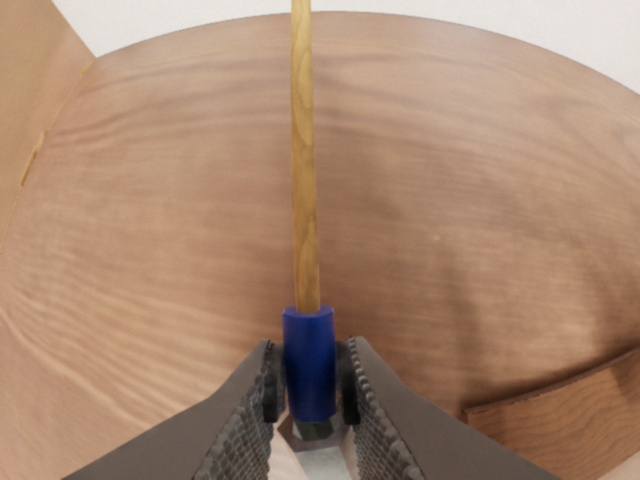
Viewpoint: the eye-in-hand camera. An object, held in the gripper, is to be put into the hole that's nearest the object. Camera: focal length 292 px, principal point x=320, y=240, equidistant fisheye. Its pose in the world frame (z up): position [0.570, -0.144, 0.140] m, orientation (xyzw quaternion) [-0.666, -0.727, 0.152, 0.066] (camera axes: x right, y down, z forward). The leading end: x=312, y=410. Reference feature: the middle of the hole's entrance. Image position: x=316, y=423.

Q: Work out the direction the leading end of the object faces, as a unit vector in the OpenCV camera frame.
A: [0.03, 1.00, 0.03]
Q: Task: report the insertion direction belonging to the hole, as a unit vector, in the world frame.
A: [0.82, 0.27, -0.50]
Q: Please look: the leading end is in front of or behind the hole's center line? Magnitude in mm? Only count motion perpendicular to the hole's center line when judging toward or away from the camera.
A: Behind, 0.1 mm
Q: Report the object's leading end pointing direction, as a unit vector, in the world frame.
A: [0.93, 0.09, -0.34]
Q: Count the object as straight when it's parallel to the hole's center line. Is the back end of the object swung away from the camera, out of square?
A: Yes
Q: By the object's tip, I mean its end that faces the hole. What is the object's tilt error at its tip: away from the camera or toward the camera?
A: The tip is off by 6° toward the camera.
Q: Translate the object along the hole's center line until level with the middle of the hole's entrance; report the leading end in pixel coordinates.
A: x=317, y=422
